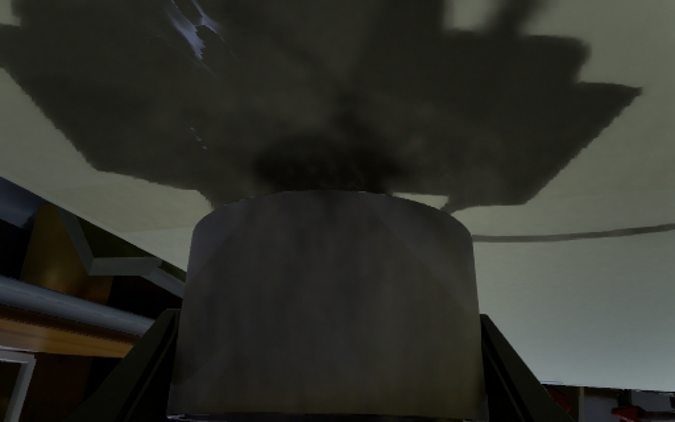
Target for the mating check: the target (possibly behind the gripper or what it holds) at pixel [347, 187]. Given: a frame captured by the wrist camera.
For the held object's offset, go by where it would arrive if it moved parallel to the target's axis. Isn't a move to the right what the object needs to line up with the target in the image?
Yes

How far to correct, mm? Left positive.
-2.9 mm

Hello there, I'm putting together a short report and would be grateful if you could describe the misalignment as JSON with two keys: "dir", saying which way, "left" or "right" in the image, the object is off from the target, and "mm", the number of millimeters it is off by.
{"dir": "left", "mm": 2.9}

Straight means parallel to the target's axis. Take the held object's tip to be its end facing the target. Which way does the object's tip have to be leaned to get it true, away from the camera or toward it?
Toward

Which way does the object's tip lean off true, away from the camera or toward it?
Away

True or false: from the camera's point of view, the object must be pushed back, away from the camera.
False

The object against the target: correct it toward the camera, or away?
toward the camera

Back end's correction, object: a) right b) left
b
